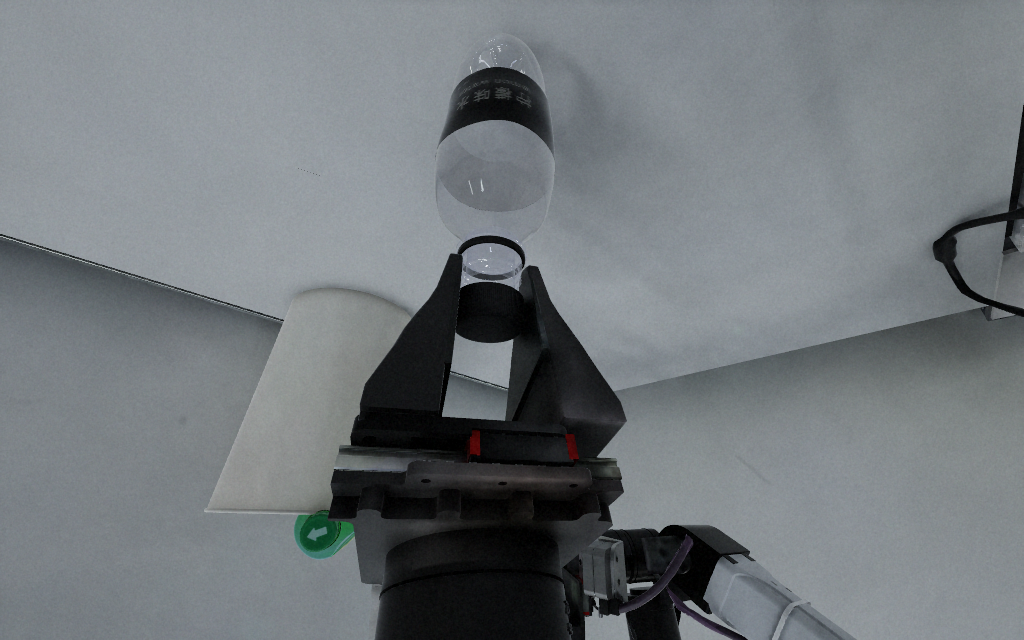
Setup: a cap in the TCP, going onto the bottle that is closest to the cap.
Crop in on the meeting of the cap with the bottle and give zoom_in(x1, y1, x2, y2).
zoom_in(440, 230, 550, 340)
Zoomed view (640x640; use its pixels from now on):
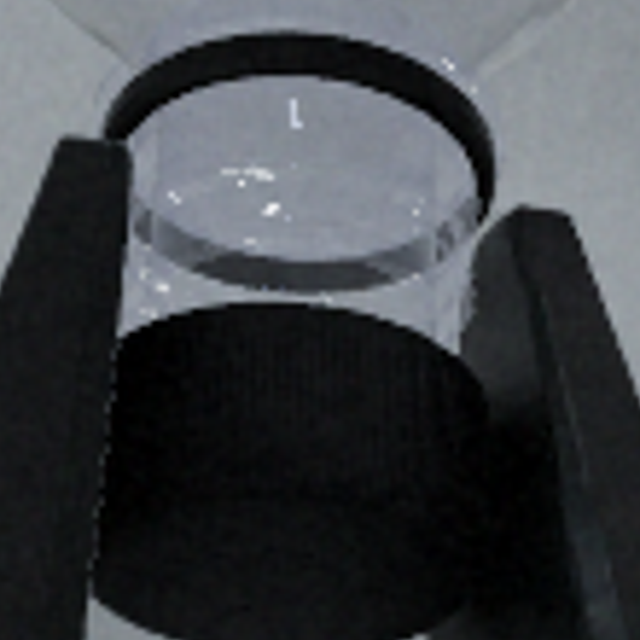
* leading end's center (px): (285, 409)
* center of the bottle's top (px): (289, 333)
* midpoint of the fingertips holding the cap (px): (276, 309)
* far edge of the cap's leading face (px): (280, 503)
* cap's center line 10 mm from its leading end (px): (279, 530)
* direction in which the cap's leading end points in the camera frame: [0.02, -0.89, 0.46]
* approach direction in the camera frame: [0.02, -0.89, 0.46]
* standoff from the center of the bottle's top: 5.4 mm
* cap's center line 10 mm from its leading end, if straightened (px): (279, 530)
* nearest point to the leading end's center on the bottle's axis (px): (286, 397)
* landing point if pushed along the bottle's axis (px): (289, 347)
